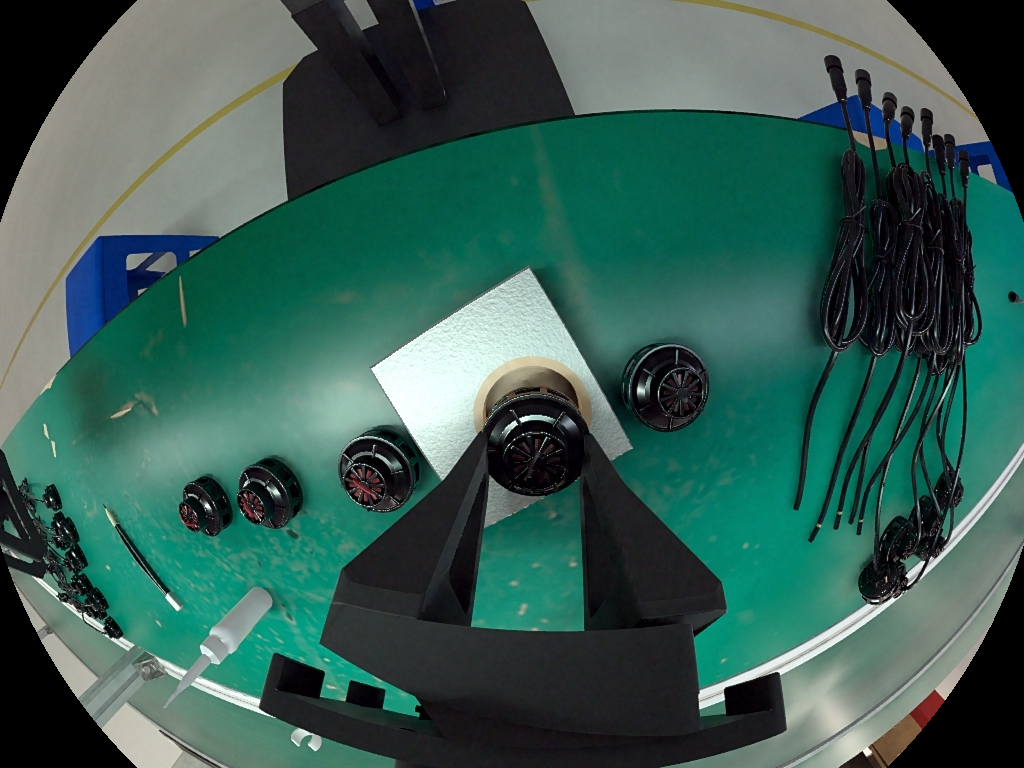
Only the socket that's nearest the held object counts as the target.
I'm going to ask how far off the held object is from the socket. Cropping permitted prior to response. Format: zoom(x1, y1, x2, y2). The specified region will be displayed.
zoom(390, 330, 620, 560)
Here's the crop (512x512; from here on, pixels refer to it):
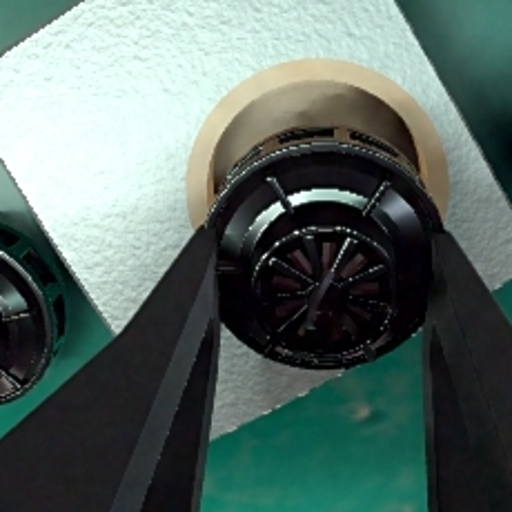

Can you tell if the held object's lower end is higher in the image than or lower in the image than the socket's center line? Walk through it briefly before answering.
Leading end at x=322, y=231, socket at x=317, y=191
Gap along the axis ≈ 4.6 mm
Pushed straight in, it lands at x=321, y=224
Its miss has a component of 33.5 px toward the bottom of the picture
Scale that way ≈ 5.49 px/mm
Offset = 33.5 / 5.49 = 6.1 mm
So: Lower

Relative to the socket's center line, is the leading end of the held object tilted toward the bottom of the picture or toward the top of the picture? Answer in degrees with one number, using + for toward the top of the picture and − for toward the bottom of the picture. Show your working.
Leading end at x=322, y=231
30 mm back along its center line: x=325, y=307
If it were straight, that would be at x=328, y=292
The difference has a component of 15.1 px toward the bottom of the picture
At about 6.77 px/mm, that's 15.1 / 6.77 = 2.2 mm
Its tail end leans asin(2.2 / 30) = 4° that way, so its leading end points toward the top of the picture
So: 4
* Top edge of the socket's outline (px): x=318, y=79
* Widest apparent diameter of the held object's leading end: 223 px
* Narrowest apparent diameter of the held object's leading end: 207 px
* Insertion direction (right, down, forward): [0.03, -0.15, 0.99]
